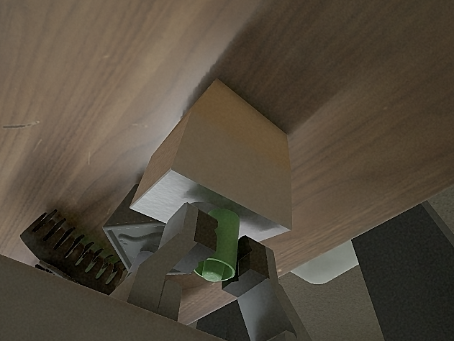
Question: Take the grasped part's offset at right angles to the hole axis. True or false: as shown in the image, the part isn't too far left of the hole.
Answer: True
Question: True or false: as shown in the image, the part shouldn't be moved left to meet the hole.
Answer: False
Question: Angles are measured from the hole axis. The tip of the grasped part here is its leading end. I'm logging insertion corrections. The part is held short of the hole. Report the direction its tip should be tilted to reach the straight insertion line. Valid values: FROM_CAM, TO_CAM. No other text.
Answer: TO_CAM
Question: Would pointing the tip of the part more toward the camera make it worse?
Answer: No
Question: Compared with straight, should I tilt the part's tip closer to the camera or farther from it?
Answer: Closer to the camera.
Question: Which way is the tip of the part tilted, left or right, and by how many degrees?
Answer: Right, 2 degrees
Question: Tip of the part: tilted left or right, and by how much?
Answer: Right by 2°
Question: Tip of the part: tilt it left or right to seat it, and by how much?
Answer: Left by 2°
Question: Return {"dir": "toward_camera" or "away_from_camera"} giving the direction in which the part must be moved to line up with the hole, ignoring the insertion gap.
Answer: {"dir": "away_from_camera"}
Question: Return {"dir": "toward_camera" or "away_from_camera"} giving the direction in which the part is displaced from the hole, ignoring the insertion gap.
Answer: {"dir": "toward_camera"}
